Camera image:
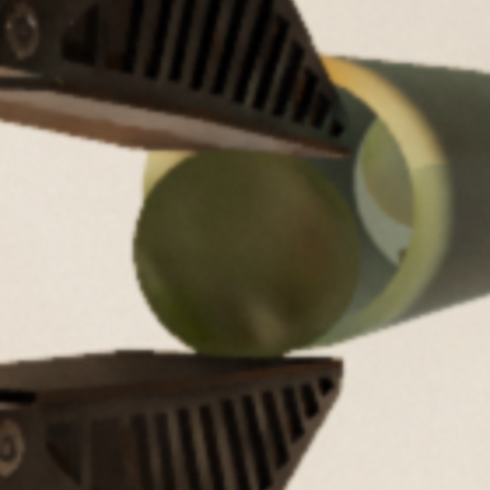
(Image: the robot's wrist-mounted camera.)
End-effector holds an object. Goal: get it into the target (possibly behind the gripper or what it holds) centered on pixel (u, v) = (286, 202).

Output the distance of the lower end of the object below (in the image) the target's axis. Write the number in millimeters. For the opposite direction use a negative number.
5.6

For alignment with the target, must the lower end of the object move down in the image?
no

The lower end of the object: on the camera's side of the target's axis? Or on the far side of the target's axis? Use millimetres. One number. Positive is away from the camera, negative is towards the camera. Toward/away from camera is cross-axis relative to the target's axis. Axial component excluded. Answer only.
2.1
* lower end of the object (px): (261,251)
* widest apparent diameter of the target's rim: 264 px
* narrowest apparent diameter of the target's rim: 249 px
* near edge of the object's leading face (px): (361,238)
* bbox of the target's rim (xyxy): [159, 70, 414, 332]
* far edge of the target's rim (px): (160,219)
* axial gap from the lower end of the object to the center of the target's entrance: 4.4 mm
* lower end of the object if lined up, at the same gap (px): (270,204)
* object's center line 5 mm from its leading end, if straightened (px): (242,254)
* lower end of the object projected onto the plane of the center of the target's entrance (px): (278,248)
